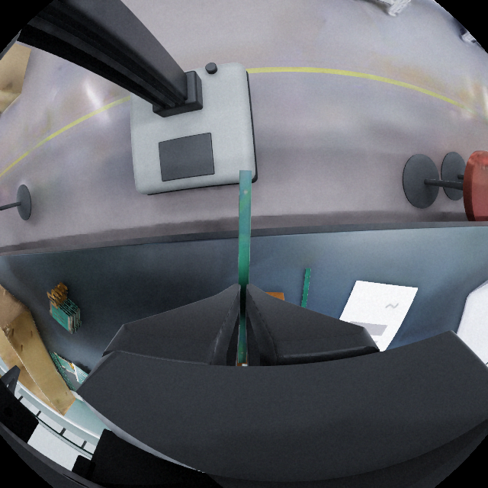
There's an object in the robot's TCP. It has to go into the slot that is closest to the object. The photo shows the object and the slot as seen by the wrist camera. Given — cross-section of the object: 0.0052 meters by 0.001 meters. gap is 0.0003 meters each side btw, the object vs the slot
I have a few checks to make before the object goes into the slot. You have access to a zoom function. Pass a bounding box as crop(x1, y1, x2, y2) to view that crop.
crop(190, 310, 290, 410)
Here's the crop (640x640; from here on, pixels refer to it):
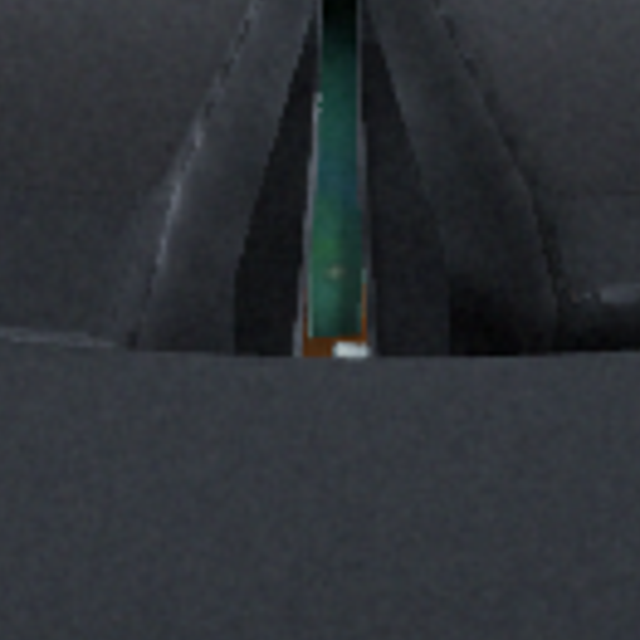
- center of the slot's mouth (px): (366, 352)
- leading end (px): (334, 332)
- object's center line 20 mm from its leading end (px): (337, 190)
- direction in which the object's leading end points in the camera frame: [-0.02, 0.95, 0.31]
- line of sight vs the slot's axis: 40 degrees
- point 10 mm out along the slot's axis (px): (368, 285)
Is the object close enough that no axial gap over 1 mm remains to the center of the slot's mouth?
yes
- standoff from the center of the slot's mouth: 0.6 mm
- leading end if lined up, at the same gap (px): (366, 348)
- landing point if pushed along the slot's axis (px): (334, 336)
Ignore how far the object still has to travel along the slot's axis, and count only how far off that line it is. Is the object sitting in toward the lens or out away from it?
out
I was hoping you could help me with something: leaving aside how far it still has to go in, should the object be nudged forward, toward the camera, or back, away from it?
forward
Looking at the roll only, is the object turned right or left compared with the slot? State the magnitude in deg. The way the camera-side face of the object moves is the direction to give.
Can't tell exactly from this view: somewhere between 6 degrees right and 36 degrees right. I'd look again from closer, or from another side.
